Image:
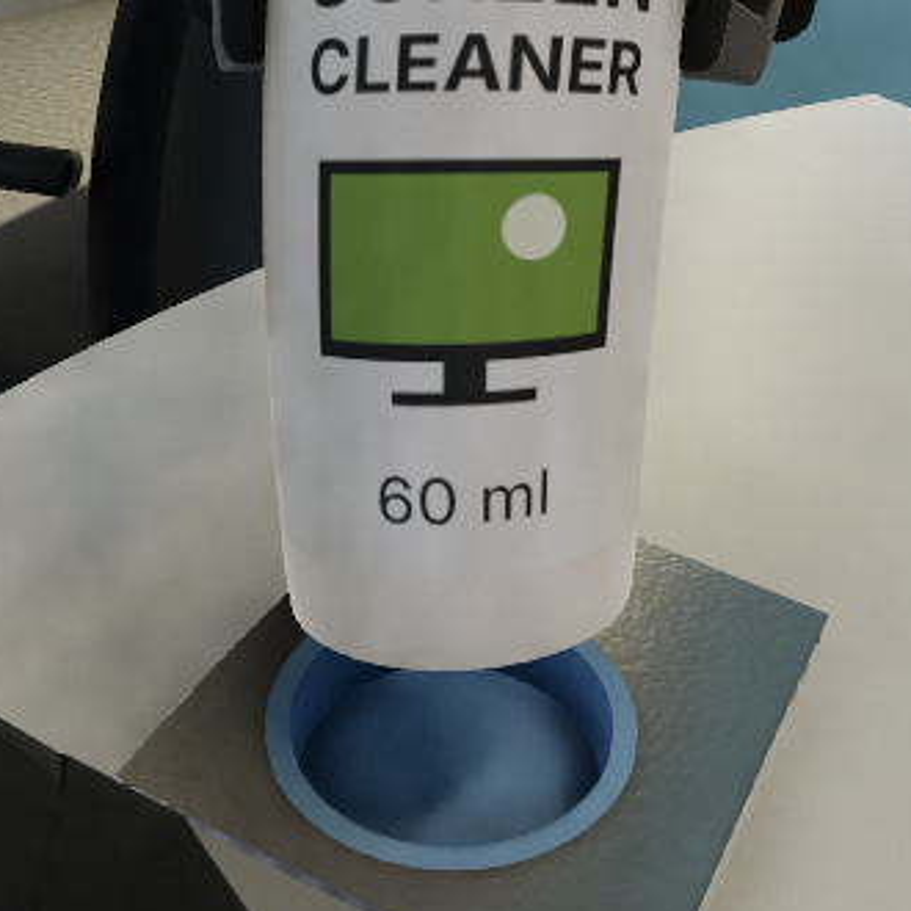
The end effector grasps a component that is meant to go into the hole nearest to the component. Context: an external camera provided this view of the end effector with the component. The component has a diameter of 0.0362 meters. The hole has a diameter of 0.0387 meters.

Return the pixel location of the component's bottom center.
[460, 584]
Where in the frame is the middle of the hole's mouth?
[452, 713]
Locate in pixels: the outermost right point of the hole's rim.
[614, 720]
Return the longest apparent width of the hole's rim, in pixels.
324 px
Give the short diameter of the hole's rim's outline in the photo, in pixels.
243 px
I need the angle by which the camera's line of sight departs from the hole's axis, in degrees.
43 deg
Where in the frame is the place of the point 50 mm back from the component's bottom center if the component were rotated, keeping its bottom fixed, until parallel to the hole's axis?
[520, 107]
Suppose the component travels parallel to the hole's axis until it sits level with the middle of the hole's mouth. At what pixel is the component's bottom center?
[452, 713]
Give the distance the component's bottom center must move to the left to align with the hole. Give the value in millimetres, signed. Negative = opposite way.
0
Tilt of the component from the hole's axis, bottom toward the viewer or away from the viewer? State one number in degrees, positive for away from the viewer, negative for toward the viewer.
-13
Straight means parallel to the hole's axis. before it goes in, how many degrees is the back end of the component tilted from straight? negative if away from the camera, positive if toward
-13°
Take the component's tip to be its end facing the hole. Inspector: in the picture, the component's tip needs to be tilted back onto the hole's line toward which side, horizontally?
Left
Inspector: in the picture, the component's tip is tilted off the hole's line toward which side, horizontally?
Right
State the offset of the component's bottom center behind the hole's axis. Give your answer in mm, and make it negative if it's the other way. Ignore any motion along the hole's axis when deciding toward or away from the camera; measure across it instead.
0
